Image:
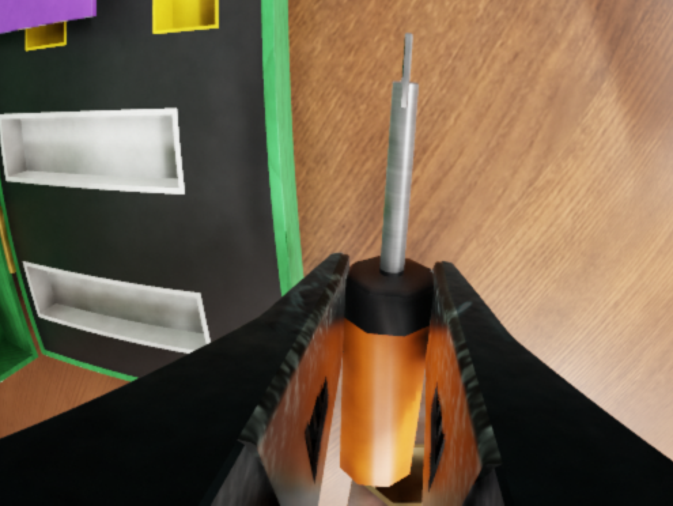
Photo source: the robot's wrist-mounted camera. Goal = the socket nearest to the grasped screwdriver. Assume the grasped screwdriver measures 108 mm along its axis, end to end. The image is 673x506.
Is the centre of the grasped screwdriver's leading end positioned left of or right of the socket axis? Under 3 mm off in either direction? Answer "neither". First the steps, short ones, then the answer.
Leading end at (375, 463), socket at (411, 474)
Gap along the axis ≈ 7.6 mm
Pushed straight in, it lands at (376, 479)
Its miss has a component of 34.6 px left
Scale that way ≈ 3.65 px/mm
Offset = 34.6 / 3.65 = 9.5 mm
=> left
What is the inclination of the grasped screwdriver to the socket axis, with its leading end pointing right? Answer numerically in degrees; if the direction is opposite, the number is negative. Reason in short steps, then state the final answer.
Leading end at (375, 463)
50 mm back along its center line: (388, 313)
If it were straight, that would be at (365, 314)
The difference has a component of 23.2 px right
At about 4.69 px/mm, that's 23.2 / 4.69 = 4.9 mm
Its back end leans asin(4.9 / 50) = 6° that way, so its leading end points left
=> -6
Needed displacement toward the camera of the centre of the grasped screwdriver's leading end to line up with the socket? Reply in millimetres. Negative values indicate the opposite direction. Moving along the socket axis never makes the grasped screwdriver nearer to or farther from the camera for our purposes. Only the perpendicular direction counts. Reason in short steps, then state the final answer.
Leading end at (375, 463), socket at (411, 474)
Gap along the axis ≈ 7.6 mm
Pushed straight in, it lands at (376, 479)
Its miss has a component of 4.6 px toward the camera
Scale that way ≈ 2.57 px/mm
Offset = 4.6 / 2.57 = 1.8 mm
=> -1.8
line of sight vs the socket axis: 39 degrees
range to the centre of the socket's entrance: 14.0 cm
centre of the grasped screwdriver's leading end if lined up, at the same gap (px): (411, 457)
